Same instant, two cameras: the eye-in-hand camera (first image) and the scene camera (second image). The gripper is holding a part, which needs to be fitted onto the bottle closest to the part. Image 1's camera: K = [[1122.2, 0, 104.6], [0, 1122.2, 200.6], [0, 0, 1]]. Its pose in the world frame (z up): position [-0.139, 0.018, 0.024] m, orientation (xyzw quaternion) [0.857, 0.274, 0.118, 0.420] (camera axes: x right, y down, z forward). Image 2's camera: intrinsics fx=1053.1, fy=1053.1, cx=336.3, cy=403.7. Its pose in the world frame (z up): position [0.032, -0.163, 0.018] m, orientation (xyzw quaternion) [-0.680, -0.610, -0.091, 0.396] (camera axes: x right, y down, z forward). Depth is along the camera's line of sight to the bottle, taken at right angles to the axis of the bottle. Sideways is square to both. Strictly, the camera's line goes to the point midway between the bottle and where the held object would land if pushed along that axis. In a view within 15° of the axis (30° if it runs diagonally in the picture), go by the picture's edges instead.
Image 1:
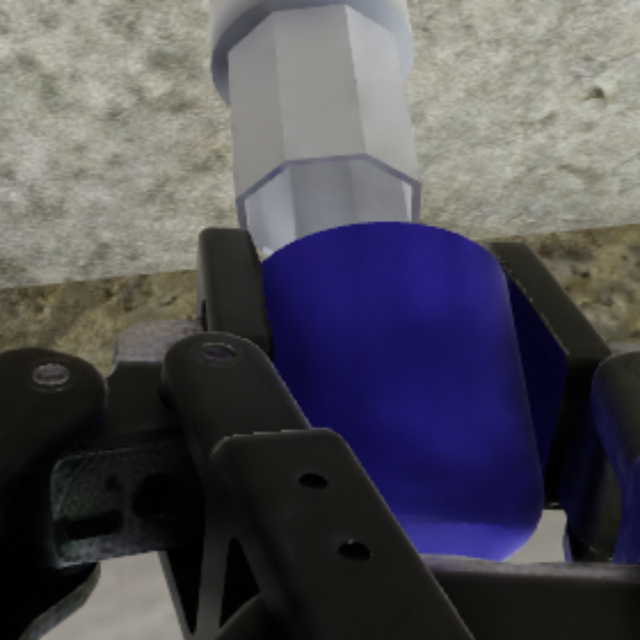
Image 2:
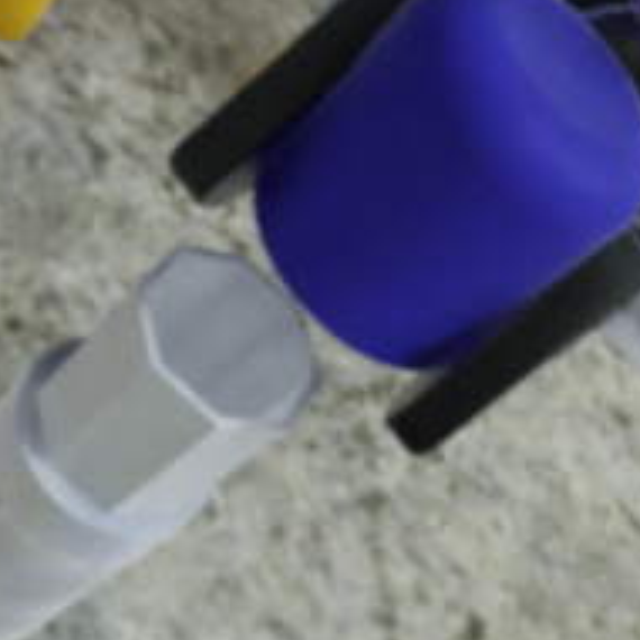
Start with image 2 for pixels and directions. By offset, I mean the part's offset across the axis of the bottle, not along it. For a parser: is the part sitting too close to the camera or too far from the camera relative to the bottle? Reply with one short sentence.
It is too far from the camera.
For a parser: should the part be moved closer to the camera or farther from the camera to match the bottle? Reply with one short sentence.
It should be moved closer to the camera.
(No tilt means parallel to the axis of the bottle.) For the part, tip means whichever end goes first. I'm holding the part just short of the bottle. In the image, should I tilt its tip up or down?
Up
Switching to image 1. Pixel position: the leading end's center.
[371, 300]
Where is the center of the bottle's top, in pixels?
[327, 214]
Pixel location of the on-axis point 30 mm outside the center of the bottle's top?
[347, 382]
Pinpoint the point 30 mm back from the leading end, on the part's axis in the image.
[393, 502]
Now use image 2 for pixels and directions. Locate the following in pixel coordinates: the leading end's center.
[369, 249]
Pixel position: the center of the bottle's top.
[232, 334]
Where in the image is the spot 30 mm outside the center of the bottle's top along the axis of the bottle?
[368, 216]
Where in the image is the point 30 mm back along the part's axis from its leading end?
[532, 102]
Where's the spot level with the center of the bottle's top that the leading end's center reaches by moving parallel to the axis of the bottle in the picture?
[277, 327]
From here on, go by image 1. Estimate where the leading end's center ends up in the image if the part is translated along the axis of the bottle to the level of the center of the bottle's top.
[355, 182]
